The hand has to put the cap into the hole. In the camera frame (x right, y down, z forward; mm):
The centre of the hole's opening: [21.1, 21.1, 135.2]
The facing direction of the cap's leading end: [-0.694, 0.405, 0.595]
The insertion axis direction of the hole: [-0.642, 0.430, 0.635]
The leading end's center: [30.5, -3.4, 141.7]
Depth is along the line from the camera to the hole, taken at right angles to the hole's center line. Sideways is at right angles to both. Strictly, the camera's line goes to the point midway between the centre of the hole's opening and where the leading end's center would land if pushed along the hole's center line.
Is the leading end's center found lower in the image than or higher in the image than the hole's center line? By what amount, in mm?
higher, 18.2 mm
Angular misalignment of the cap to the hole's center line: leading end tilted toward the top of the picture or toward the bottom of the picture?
up
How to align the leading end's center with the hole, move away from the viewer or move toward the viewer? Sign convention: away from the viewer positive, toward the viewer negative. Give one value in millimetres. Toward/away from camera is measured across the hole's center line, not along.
-15.6
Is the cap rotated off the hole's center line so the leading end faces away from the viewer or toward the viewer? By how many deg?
toward, 3.3 deg
